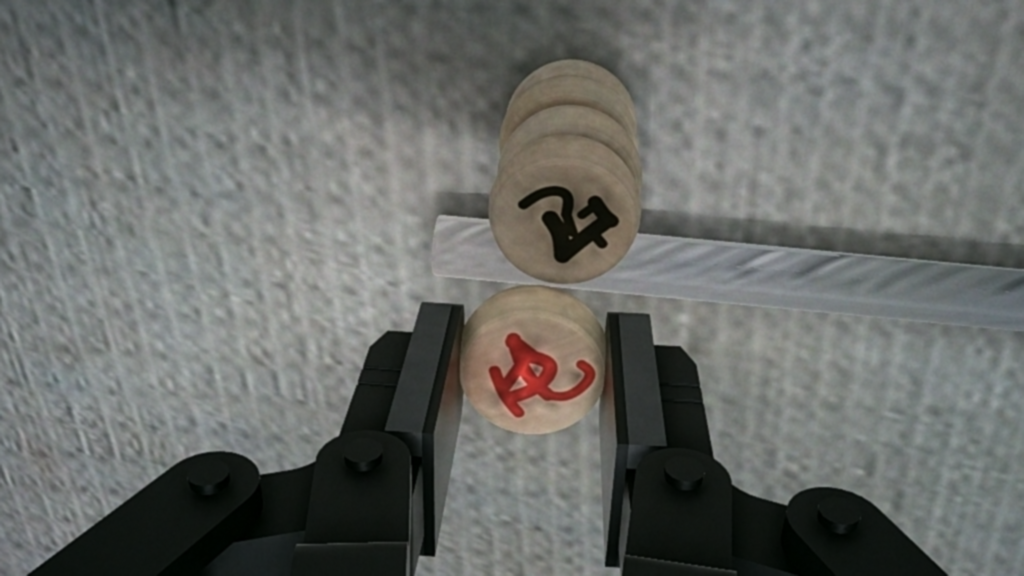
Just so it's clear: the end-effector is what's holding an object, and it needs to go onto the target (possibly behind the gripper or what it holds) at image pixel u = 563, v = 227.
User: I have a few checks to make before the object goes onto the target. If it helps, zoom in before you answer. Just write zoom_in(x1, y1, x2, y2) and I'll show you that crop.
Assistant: zoom_in(270, 56, 790, 576)
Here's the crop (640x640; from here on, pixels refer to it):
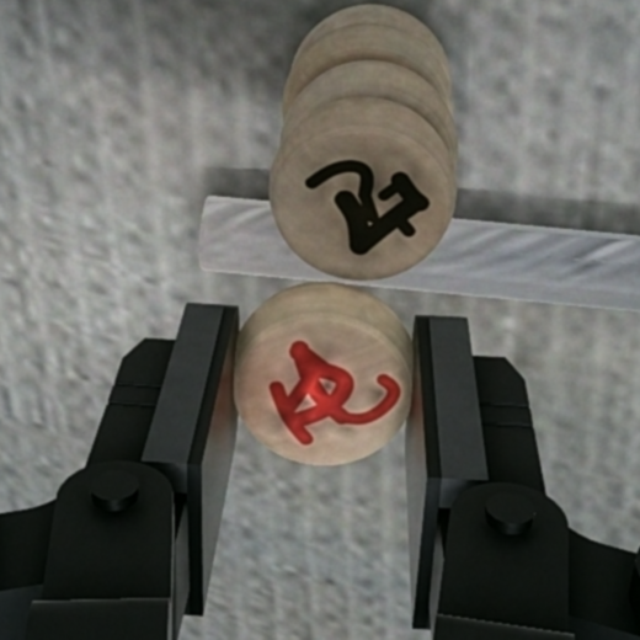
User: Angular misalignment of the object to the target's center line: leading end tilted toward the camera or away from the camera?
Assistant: away
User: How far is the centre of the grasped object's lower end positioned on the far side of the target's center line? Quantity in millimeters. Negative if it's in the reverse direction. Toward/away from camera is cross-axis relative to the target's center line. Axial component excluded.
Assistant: +20.8
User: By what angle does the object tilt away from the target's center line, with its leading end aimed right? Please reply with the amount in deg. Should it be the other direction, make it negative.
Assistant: 0
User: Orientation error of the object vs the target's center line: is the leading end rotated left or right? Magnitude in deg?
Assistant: 0°
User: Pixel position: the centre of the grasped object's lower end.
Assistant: [325, 352]
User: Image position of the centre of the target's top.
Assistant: [361, 210]
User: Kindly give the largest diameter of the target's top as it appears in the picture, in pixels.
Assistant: 177 px
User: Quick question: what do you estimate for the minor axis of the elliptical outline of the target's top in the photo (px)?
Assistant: 152 px
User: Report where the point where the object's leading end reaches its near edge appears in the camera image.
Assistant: [330, 276]
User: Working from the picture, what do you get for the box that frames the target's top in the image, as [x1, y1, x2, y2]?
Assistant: [273, 131, 450, 284]
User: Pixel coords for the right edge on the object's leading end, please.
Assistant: [411, 358]
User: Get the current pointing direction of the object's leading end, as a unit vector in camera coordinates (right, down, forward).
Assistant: [0.06, -0.47, 0.88]
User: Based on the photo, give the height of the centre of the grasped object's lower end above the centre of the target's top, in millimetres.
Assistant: 3.8 mm
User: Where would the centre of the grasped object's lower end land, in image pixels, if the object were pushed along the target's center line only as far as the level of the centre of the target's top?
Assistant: [326, 336]
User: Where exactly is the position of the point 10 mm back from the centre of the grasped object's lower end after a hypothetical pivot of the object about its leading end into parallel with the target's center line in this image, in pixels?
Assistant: [321, 397]
